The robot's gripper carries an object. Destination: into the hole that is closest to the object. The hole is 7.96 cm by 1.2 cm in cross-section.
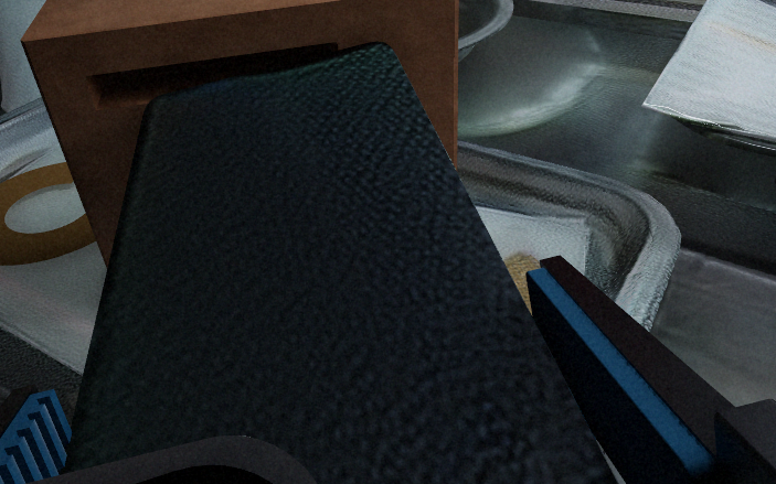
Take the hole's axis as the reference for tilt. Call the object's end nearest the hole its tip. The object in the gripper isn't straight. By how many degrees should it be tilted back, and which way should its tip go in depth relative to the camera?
2°, tip away from the camera
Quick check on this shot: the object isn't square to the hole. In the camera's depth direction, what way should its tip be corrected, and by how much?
Away from the camera, 2°
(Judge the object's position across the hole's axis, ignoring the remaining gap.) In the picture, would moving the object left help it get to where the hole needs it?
Yes
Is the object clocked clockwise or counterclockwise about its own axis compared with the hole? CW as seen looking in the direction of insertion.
Counterclockwise
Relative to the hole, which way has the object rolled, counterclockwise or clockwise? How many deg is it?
7° counterclockwise
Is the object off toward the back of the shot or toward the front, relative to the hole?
Toward the front
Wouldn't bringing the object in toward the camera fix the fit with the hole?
No
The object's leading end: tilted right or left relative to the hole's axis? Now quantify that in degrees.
1° right
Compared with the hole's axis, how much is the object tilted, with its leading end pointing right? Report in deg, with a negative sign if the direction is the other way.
1
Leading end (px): (271, 79)
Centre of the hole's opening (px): (217, 76)
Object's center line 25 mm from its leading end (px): (276, 118)
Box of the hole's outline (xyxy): [84, 41, 340, 110]
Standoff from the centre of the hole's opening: 11.6 mm
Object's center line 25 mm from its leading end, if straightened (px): (278, 115)
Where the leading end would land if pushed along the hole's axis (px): (269, 64)
